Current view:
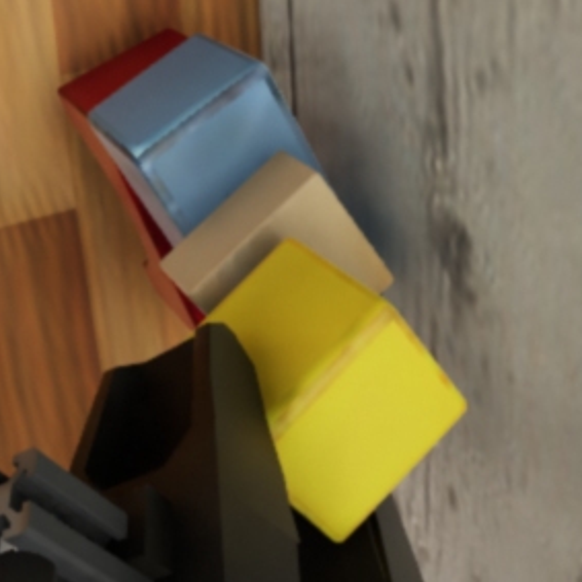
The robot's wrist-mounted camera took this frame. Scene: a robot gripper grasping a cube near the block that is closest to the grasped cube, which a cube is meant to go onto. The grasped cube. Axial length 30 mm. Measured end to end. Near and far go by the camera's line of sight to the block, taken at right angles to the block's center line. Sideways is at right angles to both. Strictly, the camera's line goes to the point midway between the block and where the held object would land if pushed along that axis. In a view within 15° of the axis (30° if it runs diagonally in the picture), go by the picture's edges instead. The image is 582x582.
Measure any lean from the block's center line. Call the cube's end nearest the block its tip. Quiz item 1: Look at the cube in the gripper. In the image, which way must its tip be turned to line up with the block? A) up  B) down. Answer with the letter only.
A
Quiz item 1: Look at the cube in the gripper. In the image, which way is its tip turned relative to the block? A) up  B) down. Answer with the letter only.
B
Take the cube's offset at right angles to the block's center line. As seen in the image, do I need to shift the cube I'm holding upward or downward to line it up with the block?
upward
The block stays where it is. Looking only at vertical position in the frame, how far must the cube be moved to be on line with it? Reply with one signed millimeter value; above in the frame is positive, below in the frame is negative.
+11.0 mm
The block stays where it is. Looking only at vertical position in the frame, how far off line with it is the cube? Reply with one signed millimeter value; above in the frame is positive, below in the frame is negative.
-11.0 mm
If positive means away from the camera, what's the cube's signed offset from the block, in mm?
-2.1 mm
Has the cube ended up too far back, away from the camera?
No
